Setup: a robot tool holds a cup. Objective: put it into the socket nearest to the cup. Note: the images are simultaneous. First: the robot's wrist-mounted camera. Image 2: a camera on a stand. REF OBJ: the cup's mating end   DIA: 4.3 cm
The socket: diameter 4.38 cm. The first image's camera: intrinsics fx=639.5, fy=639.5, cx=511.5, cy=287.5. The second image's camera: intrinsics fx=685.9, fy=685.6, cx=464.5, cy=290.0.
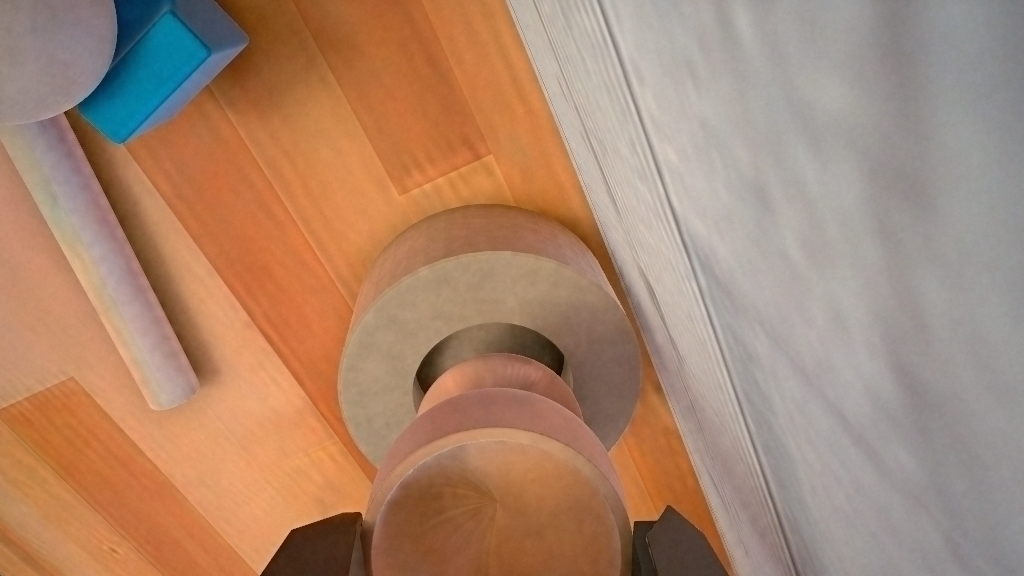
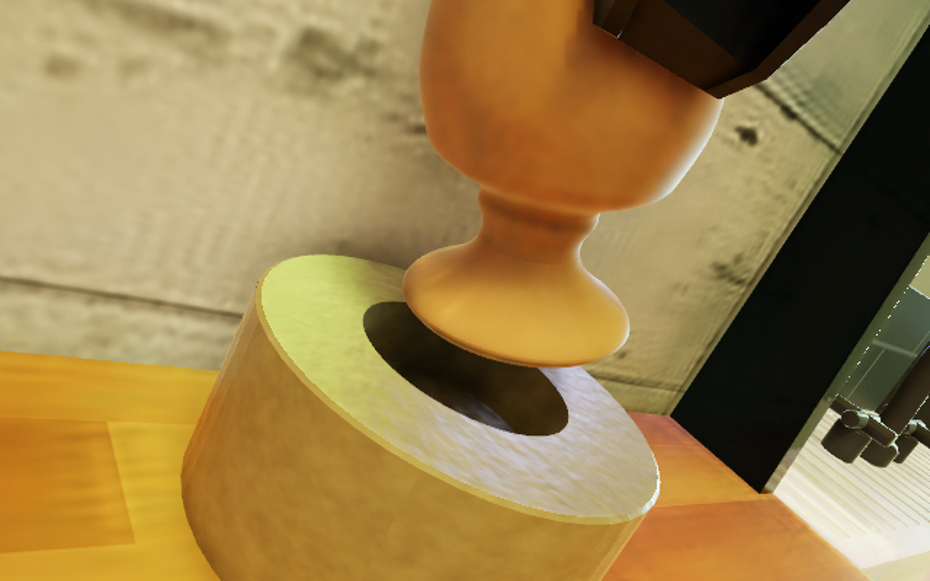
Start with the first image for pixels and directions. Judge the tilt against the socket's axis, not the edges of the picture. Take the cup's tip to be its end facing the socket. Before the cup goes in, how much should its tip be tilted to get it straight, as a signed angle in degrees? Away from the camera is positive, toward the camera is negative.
-18°

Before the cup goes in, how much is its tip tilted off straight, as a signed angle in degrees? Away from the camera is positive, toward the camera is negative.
+18°

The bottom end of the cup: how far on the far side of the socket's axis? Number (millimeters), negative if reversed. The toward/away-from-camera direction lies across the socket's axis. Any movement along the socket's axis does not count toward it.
3.3

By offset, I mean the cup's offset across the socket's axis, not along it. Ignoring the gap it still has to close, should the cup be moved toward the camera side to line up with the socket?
Yes

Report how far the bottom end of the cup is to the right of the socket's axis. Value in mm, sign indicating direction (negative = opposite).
0.4
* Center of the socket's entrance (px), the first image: (493, 392)
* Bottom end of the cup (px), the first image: (499, 432)
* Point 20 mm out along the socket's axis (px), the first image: (498, 440)
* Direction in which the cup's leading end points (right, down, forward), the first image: [-0.01, -0.15, 0.99]
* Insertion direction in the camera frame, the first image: [-0.09, -0.44, 0.89]
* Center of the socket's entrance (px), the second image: (468, 362)
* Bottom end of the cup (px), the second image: (513, 309)
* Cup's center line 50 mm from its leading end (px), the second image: (579, 33)
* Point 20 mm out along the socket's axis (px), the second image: (517, 273)
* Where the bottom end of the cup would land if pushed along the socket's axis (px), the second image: (481, 366)
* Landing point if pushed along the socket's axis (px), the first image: (496, 402)
